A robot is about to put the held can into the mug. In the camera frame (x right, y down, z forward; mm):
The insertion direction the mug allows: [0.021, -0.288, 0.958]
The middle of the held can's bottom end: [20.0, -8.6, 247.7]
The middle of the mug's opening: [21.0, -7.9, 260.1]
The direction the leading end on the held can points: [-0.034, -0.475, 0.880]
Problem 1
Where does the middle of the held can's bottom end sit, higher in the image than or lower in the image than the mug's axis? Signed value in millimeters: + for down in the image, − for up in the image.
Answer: -4.2
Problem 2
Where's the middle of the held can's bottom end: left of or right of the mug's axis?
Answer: left
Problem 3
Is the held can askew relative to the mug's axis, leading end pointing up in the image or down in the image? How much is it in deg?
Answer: 11.6° up
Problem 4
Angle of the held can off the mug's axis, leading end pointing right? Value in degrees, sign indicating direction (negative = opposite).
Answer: -3.1
